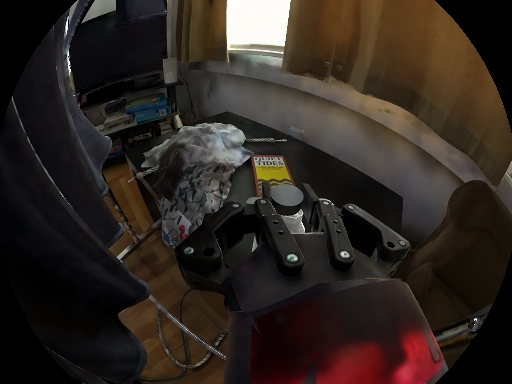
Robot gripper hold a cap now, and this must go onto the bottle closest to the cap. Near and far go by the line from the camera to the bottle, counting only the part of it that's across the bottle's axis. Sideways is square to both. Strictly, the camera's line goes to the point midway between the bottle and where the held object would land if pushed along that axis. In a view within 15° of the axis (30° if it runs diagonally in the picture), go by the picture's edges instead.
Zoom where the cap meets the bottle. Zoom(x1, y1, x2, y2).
zoom(240, 140, 340, 240)
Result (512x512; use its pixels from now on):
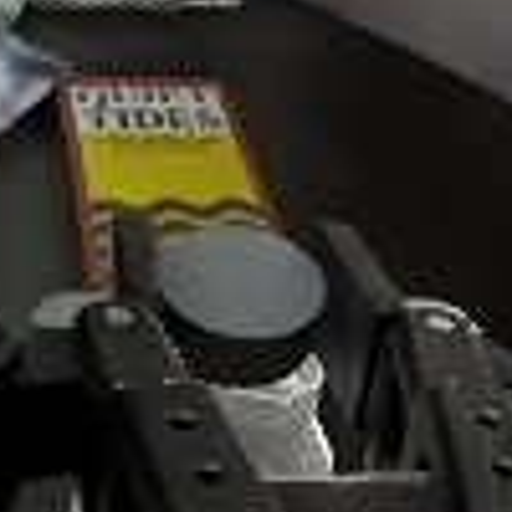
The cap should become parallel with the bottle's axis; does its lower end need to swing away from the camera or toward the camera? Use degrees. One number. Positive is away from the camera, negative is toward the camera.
3
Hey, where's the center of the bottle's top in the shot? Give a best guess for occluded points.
[264, 351]
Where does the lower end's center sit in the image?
[232, 328]
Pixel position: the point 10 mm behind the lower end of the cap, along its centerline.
[239, 286]
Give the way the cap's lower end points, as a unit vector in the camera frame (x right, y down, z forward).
[-0.03, 0.77, 0.64]
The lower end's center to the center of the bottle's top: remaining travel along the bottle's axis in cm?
0.42 cm
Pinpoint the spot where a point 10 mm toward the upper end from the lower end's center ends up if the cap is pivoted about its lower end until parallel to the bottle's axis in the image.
[243, 289]
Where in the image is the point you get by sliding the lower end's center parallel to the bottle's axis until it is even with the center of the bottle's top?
[227, 343]
